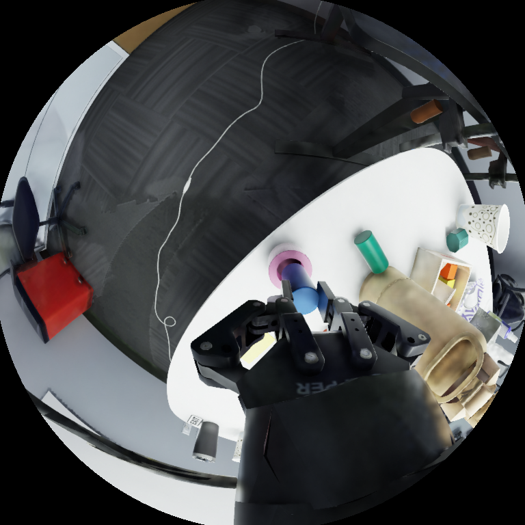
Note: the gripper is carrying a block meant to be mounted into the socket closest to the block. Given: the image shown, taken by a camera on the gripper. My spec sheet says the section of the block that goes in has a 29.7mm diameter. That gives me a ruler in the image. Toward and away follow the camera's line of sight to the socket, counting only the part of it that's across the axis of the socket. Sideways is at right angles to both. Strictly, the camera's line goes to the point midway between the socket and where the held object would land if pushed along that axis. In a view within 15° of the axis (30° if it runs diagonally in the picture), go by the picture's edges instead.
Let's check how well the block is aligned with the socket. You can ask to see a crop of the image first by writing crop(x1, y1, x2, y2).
crop(240, 230, 340, 330)
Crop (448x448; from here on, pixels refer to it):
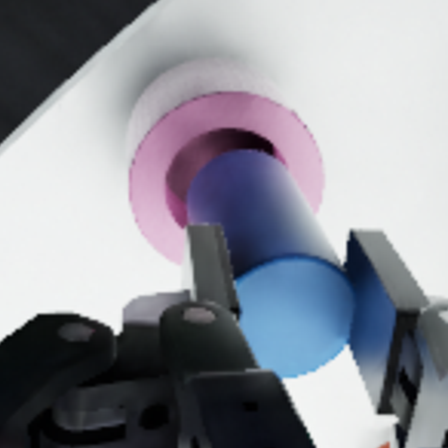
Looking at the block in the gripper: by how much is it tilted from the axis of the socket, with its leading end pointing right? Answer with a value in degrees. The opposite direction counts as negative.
0
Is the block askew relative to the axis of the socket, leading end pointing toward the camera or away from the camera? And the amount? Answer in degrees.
1° toward
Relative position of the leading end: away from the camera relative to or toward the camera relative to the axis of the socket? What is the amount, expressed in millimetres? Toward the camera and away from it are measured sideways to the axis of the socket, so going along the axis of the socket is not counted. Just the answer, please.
3.3 mm away
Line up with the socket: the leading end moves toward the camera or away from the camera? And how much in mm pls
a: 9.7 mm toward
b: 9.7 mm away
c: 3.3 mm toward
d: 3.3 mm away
c
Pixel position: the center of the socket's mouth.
(227, 187)
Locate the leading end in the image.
(241, 200)
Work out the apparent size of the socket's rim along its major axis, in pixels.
127
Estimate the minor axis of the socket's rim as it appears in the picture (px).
116
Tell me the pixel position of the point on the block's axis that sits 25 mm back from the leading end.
(257, 241)
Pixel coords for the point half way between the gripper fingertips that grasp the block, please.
(280, 269)
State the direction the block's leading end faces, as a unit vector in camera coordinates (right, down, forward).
[0.01, -0.33, 0.94]
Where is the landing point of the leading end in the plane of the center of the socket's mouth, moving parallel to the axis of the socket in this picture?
(239, 195)
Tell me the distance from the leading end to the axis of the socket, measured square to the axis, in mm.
4.0
